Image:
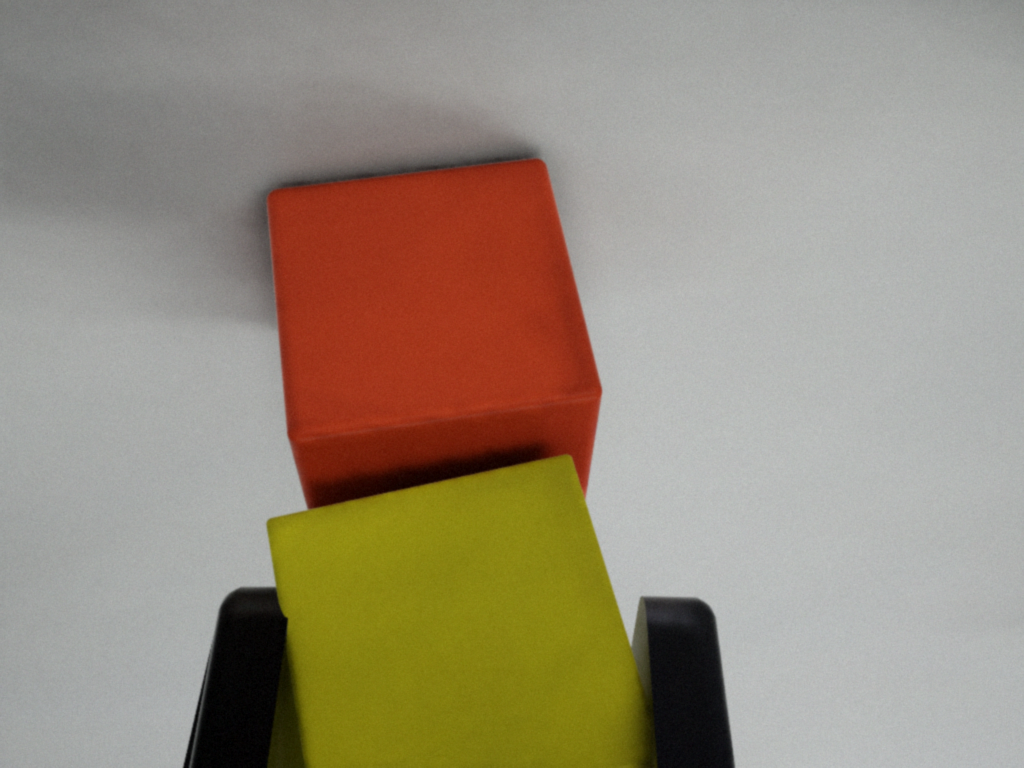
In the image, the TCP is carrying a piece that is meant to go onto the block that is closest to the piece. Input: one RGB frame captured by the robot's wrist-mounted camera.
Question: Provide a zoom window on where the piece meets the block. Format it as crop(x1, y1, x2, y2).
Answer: crop(0, 150, 600, 750)
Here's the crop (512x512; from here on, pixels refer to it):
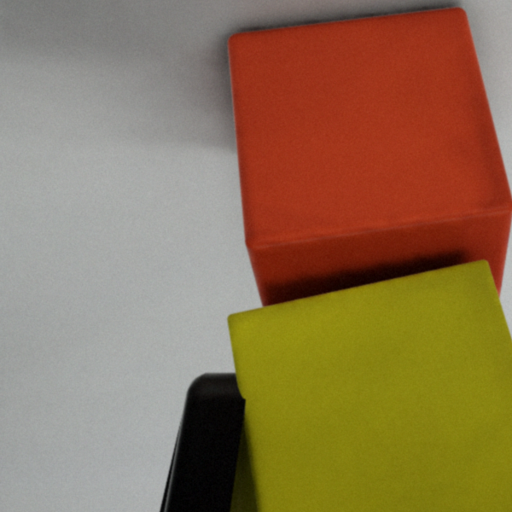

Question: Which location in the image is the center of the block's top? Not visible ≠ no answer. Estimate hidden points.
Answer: (386, 289)

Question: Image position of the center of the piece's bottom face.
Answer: (365, 340)

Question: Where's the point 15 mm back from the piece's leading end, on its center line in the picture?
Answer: (392, 457)

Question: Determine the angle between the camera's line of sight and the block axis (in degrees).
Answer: 63

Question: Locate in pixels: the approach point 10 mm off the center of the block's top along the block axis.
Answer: (400, 366)

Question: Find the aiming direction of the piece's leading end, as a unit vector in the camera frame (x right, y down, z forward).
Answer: [-0.24, -0.83, 0.50]

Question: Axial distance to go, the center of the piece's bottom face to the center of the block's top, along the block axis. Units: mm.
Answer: 4 mm

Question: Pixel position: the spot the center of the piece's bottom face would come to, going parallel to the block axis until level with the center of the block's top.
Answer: (360, 313)

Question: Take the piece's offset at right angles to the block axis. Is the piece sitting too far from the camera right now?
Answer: Yes

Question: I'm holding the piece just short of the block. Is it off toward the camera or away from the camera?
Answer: It's off away from the camera.

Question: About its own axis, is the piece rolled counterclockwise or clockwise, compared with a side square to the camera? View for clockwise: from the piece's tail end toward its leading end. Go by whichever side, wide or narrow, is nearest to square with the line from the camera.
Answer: clockwise

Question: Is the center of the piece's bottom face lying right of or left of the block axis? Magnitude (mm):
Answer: 4 mm left

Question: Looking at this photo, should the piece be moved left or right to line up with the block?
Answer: It should be moved right.

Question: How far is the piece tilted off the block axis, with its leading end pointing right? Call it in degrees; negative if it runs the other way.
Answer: -3

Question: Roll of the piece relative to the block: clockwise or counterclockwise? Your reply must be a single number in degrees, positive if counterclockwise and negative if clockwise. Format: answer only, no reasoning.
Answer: 0
